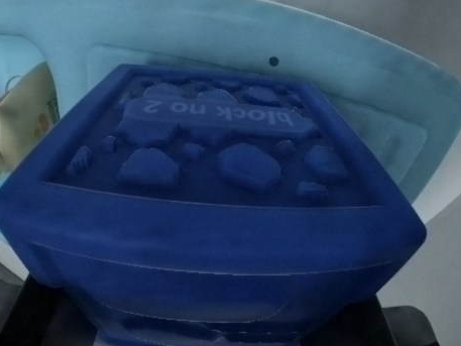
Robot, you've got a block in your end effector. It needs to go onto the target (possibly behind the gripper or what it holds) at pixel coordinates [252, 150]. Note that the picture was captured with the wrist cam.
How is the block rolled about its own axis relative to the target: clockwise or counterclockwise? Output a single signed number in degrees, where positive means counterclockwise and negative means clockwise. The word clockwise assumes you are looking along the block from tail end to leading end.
4

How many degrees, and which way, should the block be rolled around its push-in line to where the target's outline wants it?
4° clockwise.

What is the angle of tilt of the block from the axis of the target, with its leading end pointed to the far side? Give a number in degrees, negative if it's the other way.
2

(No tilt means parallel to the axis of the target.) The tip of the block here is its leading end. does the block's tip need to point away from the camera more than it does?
no

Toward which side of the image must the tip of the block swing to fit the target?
Right

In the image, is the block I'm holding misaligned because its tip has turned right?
No

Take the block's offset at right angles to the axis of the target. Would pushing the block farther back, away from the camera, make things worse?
No

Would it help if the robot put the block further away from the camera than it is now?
Yes
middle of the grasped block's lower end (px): (208, 152)
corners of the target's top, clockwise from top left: (84, 43), (433, 128), (369, 226), (93, 161)
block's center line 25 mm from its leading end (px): (206, 213)
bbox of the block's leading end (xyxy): [118, 61, 313, 214]
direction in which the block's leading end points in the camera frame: [0.02, -0.49, 0.87]
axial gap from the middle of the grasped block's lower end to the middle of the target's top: 8.3 mm
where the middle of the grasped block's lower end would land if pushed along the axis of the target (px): (213, 138)
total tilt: 10 deg
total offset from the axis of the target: 13.8 mm
